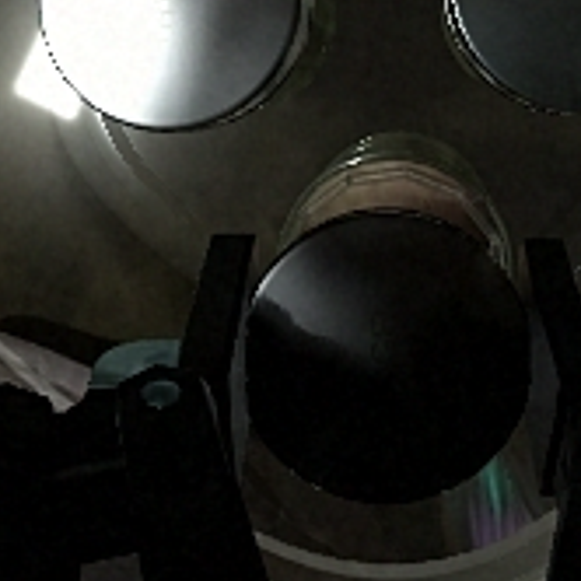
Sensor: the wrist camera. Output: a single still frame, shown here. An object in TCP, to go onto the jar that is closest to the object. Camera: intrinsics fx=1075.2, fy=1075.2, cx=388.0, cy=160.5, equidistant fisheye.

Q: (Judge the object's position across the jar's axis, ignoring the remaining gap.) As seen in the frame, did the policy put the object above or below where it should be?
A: Below
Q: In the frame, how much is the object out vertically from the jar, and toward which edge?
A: 9.0 mm, toward the bottom edge
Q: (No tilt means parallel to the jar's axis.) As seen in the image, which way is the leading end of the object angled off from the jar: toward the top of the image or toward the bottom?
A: bottom
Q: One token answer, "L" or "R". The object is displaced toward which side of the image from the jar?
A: L
